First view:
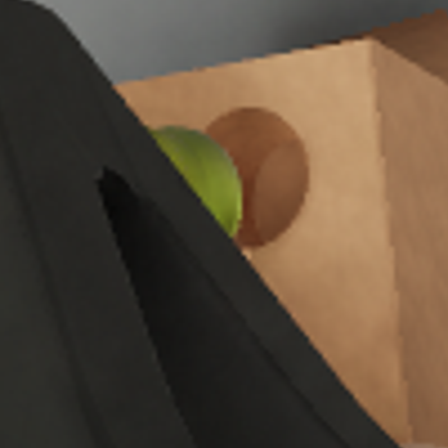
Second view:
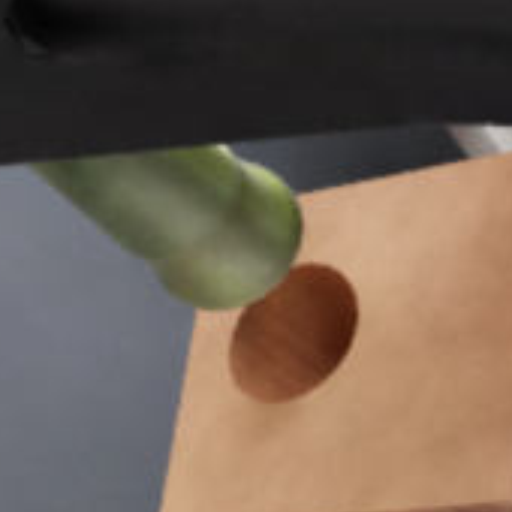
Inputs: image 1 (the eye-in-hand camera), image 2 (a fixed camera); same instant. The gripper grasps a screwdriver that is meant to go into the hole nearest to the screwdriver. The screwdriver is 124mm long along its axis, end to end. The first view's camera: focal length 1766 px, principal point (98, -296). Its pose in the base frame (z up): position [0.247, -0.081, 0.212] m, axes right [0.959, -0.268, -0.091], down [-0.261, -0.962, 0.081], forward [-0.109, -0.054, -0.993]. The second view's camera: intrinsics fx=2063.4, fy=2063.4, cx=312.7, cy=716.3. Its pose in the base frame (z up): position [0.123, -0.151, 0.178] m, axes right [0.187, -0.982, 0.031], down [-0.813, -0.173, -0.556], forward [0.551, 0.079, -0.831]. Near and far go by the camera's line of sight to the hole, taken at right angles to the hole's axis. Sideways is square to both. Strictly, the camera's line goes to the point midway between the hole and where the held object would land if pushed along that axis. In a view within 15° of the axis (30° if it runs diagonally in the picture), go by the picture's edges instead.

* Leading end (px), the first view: (189, 205)
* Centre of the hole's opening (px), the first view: (245, 177)
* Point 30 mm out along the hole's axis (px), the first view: (62, 106)
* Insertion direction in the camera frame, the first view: [0.51, 0.38, 0.77]
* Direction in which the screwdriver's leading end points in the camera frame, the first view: [0.51, 0.35, 0.78]
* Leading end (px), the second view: (247, 252)
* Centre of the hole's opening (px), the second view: (292, 334)
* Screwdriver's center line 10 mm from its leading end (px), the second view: (162, 183)
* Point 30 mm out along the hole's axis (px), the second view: (26, 136)
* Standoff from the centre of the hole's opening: 12 mm
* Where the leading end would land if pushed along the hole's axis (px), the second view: (338, 322)
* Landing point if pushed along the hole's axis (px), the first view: (253, 227)
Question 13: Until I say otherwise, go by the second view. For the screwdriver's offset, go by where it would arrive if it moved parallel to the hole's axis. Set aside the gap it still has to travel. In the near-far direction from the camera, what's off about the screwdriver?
It's too near the camera.
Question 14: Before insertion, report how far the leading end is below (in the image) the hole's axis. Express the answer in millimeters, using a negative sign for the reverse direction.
-3
